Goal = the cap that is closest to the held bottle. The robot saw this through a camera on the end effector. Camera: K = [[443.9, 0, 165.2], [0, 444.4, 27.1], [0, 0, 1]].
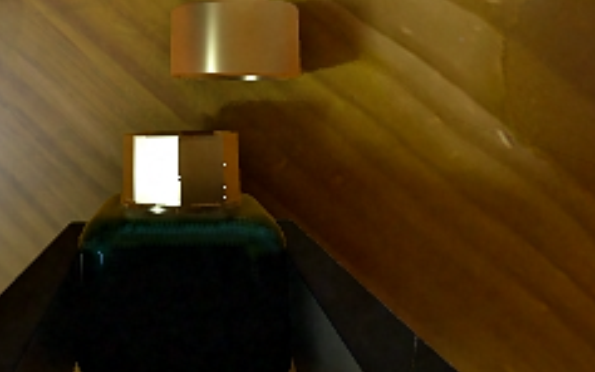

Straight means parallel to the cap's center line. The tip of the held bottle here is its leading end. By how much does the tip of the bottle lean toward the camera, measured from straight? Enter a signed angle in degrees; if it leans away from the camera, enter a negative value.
-2.7°
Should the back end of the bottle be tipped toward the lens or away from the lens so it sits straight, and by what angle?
Away from the lens, 2.7°
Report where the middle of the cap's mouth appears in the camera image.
x=234, y=78
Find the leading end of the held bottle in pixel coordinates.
x=180, y=131
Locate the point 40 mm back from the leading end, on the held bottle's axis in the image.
x=182, y=329
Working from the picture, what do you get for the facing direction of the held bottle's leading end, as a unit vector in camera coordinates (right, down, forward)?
[-0.01, -0.98, 0.20]
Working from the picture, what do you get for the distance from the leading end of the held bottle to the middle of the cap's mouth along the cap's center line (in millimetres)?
12.4 mm
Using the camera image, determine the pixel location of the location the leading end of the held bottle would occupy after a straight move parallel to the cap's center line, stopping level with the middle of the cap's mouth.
x=180, y=76
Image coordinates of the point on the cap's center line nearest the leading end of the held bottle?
x=234, y=131
